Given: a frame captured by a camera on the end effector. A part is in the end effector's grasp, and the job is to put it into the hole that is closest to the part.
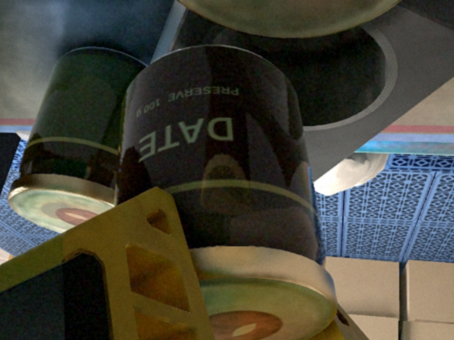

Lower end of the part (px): (211, 107)
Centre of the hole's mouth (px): (294, 76)
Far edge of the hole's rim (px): (282, 125)
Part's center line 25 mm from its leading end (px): (214, 179)
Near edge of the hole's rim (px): (311, 9)
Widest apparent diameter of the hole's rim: 182 px
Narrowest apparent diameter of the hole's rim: 117 px
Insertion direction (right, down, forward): [0.12, -0.90, 0.42]
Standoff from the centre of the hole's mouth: 11.9 mm
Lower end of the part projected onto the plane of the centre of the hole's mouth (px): (217, 73)
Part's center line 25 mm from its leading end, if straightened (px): (196, 187)
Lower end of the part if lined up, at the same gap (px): (291, 111)
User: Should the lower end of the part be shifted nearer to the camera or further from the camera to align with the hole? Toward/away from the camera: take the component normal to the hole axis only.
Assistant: Nearer
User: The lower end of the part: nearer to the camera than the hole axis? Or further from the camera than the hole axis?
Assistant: Further
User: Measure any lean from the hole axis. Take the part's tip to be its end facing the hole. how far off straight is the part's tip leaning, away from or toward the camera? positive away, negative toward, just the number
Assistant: +10°
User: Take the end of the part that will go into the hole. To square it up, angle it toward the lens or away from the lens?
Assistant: Toward the lens
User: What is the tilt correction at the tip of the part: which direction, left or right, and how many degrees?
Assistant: Right, 11°
